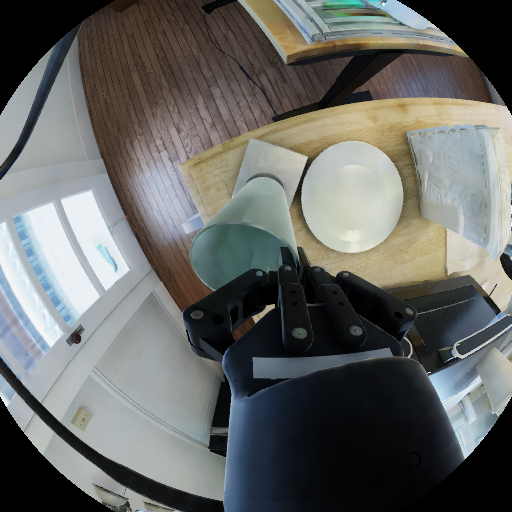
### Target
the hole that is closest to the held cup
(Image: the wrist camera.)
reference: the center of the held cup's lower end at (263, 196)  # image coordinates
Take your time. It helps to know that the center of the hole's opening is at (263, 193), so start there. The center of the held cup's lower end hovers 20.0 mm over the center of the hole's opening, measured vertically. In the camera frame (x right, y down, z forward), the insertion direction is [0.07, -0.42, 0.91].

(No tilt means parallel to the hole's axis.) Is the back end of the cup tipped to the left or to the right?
left
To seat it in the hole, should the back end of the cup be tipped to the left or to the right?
right
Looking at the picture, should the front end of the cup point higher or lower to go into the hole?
lower
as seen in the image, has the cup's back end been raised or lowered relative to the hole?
it's been lowered.
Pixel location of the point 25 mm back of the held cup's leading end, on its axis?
(261, 206)
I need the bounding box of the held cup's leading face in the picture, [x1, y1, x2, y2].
[242, 176, 285, 215]
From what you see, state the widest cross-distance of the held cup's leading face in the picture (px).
43
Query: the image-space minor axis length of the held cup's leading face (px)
38
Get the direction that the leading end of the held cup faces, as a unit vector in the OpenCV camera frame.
[0.16, -0.67, 0.73]
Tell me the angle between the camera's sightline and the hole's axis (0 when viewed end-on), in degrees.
7
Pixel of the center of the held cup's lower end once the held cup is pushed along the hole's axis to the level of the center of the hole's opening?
(264, 194)
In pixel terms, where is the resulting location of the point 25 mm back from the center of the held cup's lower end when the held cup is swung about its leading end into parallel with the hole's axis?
(263, 199)
